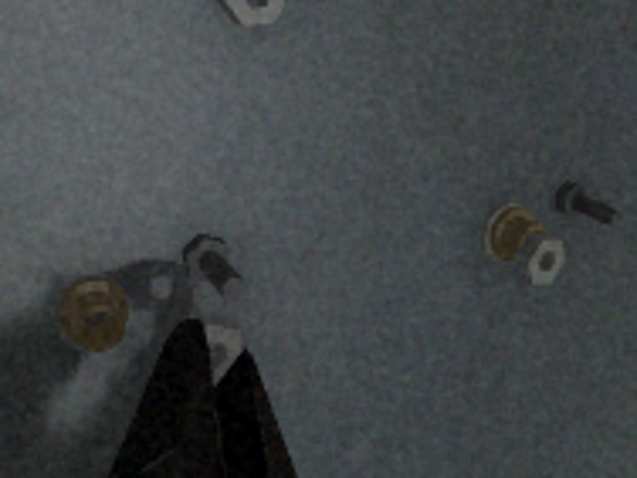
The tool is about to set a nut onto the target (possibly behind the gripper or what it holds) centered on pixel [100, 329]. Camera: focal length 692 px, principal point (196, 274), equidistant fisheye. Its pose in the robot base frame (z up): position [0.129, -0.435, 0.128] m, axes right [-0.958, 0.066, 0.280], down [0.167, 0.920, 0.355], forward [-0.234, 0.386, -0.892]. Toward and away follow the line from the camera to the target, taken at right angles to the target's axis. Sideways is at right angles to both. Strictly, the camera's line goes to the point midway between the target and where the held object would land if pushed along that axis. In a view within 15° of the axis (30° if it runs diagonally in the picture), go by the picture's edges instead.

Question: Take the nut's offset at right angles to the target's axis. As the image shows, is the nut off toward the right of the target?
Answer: Yes

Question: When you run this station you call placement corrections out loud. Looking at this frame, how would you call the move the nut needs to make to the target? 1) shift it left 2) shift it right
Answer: 1

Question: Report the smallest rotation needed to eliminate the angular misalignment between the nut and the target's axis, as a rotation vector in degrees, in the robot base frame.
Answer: [4, 1, 0]

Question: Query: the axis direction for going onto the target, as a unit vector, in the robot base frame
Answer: [0.00, 0.00, -1.00]

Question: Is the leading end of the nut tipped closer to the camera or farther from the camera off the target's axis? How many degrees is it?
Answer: Closer, 4°

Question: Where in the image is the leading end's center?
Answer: (202, 341)

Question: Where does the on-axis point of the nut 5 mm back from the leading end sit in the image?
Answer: (211, 355)

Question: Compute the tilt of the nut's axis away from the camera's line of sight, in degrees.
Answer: 36°

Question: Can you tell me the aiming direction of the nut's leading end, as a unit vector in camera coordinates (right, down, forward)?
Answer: [-0.31, -0.41, 0.86]

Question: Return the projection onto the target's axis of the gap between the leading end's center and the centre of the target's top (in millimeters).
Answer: 12.3 mm

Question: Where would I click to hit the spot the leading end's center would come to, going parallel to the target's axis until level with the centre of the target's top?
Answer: (184, 313)

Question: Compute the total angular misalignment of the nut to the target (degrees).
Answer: 4°
